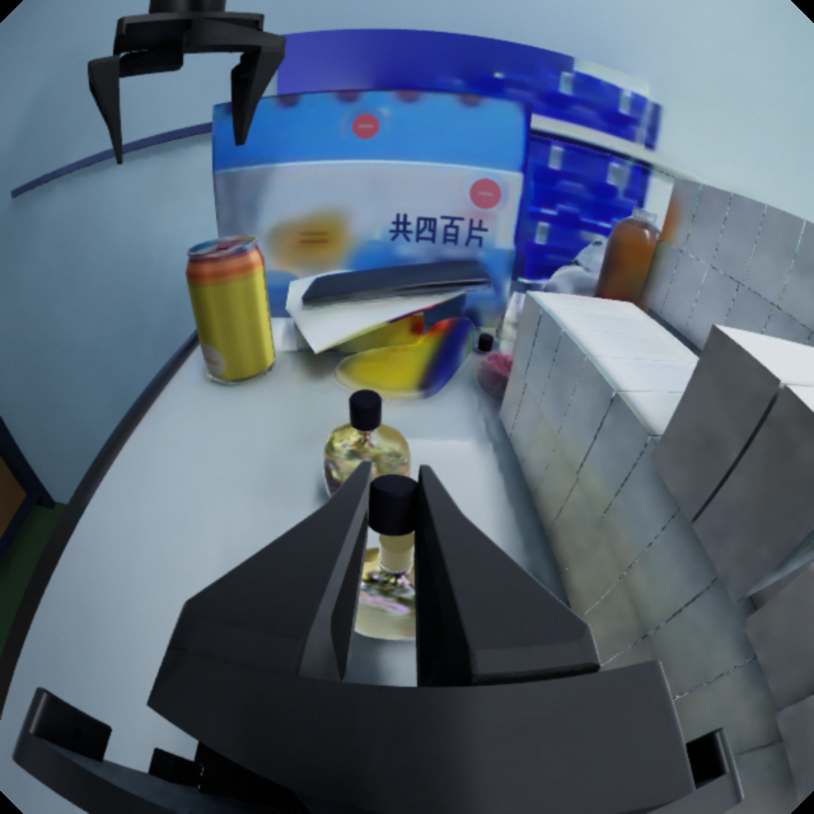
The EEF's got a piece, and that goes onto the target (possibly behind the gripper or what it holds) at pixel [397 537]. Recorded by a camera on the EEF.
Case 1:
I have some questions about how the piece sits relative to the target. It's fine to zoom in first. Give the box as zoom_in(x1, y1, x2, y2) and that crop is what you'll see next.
zoom_in(340, 460, 470, 590)
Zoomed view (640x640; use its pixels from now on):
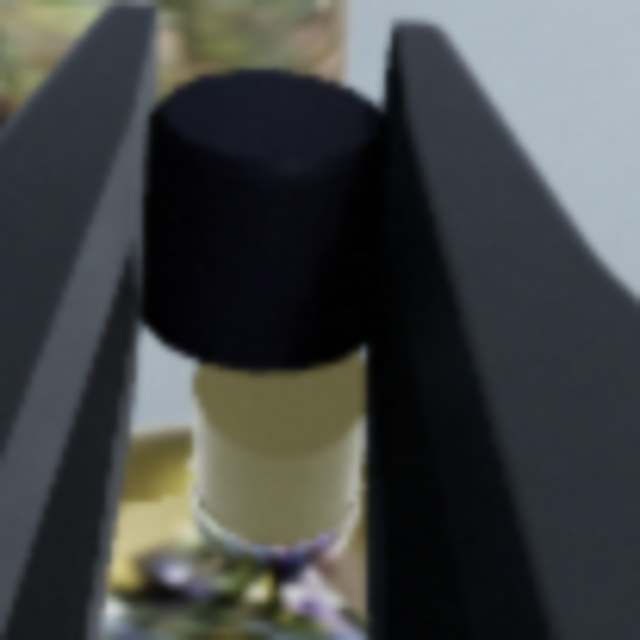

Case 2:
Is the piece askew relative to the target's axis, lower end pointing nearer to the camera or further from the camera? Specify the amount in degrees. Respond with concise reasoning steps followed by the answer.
If it were straight, the piece would be seen about 35° from end-on
It's seen about 60° from end-on
Its top leans 60 - 35 = 25° further from the camera, so its lower end points nearer to the camera
Final answer: nearer, 25°

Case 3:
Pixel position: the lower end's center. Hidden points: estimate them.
[258, 316]

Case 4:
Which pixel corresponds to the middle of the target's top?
[282, 382]

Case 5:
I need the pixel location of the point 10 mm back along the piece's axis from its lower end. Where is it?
[268, 173]

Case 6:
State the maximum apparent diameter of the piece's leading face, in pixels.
243 px

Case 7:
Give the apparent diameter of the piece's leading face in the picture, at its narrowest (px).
122 px

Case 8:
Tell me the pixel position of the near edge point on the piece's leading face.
[256, 381]

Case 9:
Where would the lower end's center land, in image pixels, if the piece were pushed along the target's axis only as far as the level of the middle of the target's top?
[256, 375]
